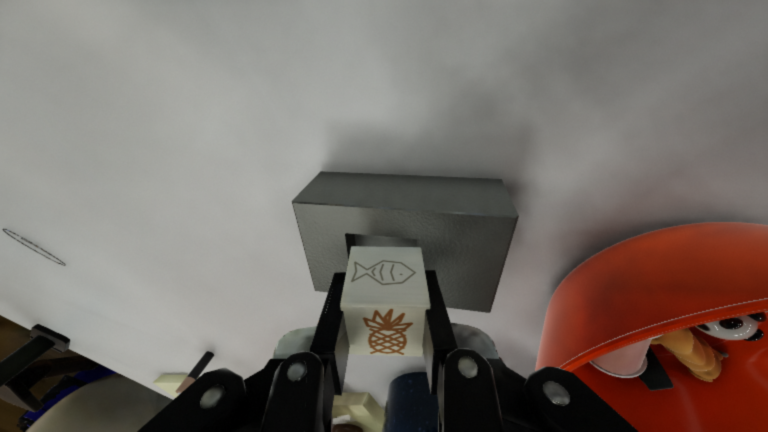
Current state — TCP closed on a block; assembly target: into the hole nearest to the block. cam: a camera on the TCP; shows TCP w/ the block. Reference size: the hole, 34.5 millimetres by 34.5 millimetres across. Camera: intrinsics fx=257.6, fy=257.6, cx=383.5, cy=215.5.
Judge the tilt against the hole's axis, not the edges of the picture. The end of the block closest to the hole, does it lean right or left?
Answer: It leans left.
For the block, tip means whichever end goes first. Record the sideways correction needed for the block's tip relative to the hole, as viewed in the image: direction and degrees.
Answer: Right, 9°
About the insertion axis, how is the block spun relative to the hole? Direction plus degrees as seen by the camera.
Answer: CW 2°
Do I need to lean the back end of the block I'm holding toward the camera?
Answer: No.
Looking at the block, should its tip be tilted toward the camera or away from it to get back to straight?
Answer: toward
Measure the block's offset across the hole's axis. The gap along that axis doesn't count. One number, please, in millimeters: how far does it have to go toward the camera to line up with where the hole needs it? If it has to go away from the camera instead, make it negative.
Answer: -5 mm
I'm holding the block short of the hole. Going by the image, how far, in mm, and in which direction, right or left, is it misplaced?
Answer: 3 mm, right
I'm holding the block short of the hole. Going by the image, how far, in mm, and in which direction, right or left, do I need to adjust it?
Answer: 3 mm, left
